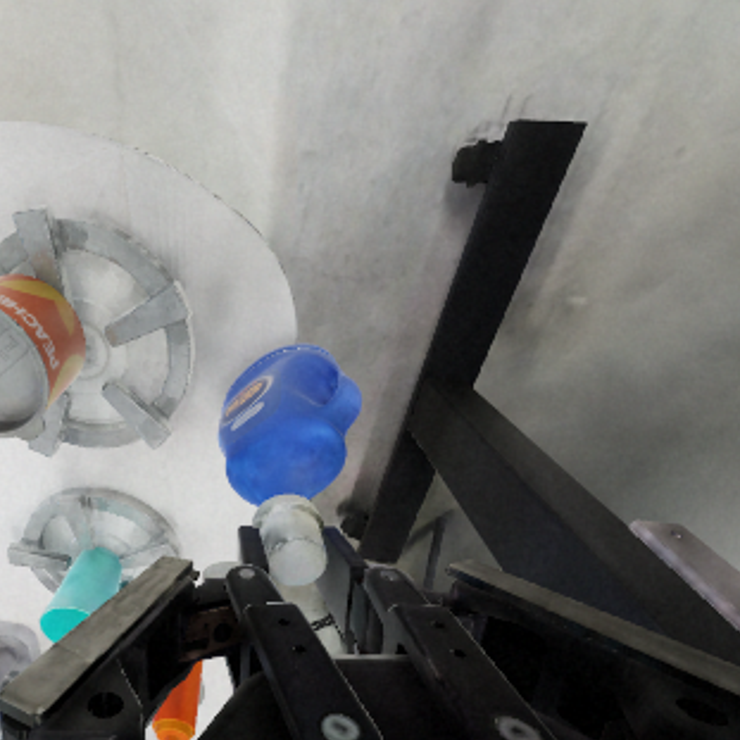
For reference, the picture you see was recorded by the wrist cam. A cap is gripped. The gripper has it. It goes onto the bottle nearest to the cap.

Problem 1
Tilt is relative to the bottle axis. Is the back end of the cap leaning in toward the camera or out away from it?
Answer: toward

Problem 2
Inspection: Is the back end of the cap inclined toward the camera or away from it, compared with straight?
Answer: The back end is inclined 7° toward the camera.

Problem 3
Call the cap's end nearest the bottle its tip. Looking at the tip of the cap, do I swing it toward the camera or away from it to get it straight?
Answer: Toward

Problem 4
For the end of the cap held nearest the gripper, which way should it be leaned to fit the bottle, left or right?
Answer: left

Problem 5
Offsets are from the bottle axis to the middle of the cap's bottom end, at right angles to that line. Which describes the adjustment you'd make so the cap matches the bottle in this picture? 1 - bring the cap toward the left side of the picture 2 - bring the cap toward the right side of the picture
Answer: 2
